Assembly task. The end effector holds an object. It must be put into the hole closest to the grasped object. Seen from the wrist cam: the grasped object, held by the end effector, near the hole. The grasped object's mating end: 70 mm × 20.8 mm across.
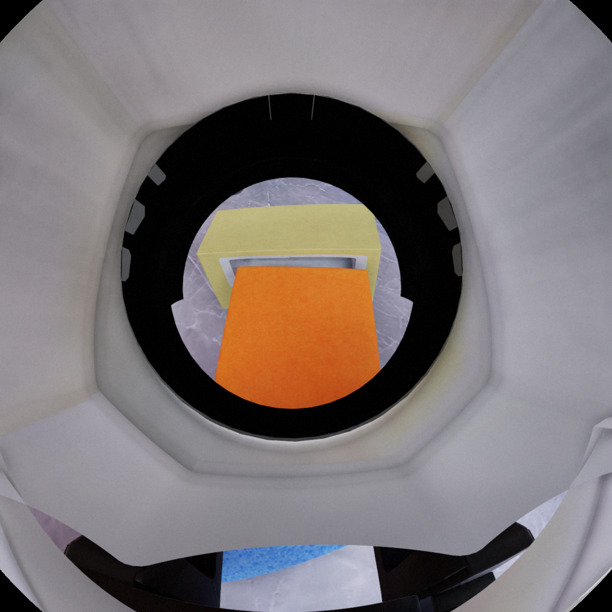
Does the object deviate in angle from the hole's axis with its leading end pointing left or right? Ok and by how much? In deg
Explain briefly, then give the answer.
Leading end at (302, 278)
50 mm back along its center line: (298, 359)
If it were straight, that would be at (295, 359)
The difference has a component of 3.3 px right
At about 2.22 px/mm, that's 3.3 / 2.22 = 1.5 mm
Its rear end leans asin(1.5 / 50) = 2° that way, so its leading end points left
So: left, 2 deg

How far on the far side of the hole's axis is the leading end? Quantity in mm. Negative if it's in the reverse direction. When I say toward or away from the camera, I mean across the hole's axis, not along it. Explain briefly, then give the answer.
Leading end at (302, 278), hole at (292, 271)
Gap along the axis ≈ 5.1 mm
Pushed straight in, it lands at (303, 271)
Its miss has a component of 0.8 px closer to the camera
Scale that way ≈ 1.22 px/mm
Offset = 0.8 / 1.22 = 0.7 mm
So: -0.7

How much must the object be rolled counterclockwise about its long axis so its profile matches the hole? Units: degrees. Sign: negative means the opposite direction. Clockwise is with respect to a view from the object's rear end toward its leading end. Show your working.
Across its leading end, its midline runs from (241, 277) to (364, 280)
Matched to the hole, that would run from (242, 280) to (364, 276)
So it's rolled about 5° clockwise
So: 5
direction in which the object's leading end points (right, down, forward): [0.03, -0.79, 0.61]
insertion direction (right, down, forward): [0.06, -0.79, 0.60]
